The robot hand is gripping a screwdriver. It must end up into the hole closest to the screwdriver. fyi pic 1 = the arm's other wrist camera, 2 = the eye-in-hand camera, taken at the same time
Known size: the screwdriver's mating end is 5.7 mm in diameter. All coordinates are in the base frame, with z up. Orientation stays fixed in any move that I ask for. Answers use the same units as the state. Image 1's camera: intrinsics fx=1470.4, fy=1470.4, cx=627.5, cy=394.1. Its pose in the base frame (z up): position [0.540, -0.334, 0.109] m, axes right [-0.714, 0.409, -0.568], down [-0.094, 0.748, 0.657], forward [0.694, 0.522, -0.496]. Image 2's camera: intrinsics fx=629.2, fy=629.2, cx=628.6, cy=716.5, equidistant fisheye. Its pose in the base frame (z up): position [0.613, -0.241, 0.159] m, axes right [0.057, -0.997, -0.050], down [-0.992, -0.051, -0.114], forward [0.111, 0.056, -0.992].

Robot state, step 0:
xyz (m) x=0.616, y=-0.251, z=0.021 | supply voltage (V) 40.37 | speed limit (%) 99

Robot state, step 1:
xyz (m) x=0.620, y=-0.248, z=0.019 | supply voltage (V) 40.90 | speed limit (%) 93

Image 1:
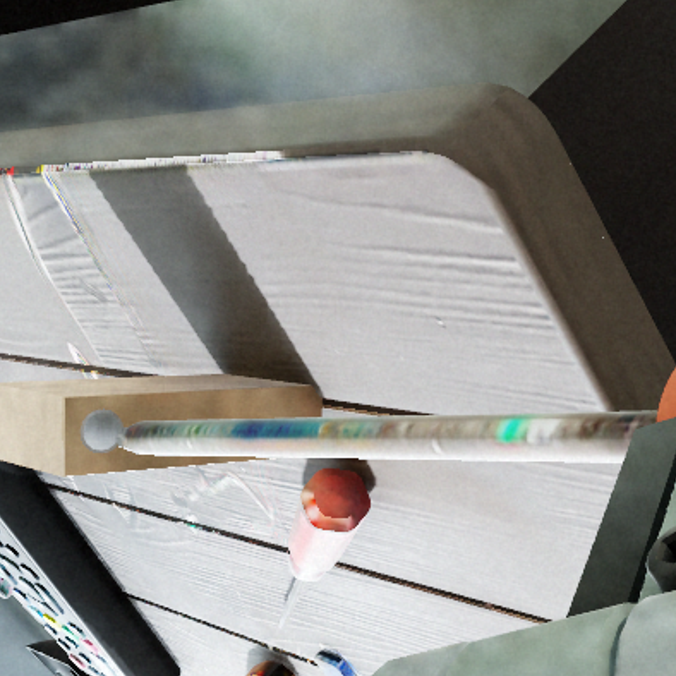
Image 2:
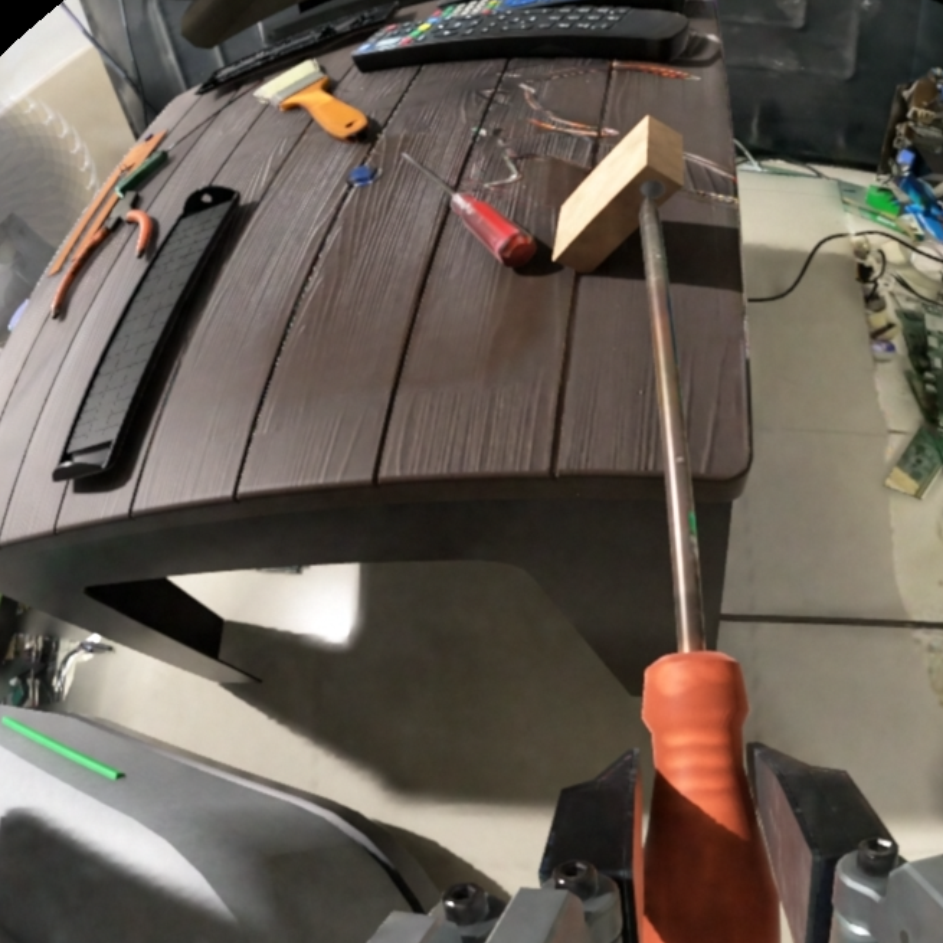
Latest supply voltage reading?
40.90 V
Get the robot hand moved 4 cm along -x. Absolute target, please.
x=0.580, y=-0.248, z=0.019
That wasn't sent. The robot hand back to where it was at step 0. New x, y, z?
x=0.616, y=-0.251, z=0.021
